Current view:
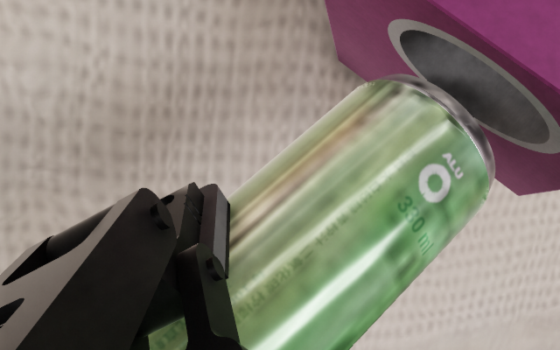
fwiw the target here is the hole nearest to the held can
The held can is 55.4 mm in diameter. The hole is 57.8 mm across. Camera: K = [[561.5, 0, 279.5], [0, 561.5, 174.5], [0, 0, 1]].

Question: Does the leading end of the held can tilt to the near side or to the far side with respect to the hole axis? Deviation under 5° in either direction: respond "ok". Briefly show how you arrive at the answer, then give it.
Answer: If it were straight, the held can would be seen about 80° from end-on
It's seen about 58° from end-on
Its back end leans 80 - 58 = 22° to the near side, so its leading end points to the far side
So: far side
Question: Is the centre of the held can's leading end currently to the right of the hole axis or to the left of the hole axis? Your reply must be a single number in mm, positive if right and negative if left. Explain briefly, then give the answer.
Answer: Leading end at [428, 137], hole at [470, 88]
Gap along the axis ≈ 20.7 mm
Pushed straight in, it lands at [469, 87]
Its miss has a component of 1.5 px left
Scale that way ≈ 3.1 px/mm
Offset = 1.5 / 3.1 = 0.5 mm
So: -0.5
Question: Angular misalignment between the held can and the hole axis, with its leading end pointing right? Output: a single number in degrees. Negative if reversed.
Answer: 6
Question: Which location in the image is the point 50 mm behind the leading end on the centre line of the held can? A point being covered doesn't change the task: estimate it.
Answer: [323, 236]
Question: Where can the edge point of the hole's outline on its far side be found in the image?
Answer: [456, 105]
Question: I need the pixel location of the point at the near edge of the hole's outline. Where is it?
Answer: [489, 66]
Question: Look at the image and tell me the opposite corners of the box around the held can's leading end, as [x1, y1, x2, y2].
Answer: [369, 71, 497, 196]
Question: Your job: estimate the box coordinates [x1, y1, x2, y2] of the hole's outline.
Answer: [399, 30, 549, 143]
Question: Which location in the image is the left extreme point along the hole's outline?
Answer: [399, 37]
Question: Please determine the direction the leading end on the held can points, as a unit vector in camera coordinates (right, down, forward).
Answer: [0.72, -0.62, 0.32]
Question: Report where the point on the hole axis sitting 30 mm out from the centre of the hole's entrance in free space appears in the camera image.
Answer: [411, 160]
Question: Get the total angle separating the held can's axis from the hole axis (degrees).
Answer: 24°
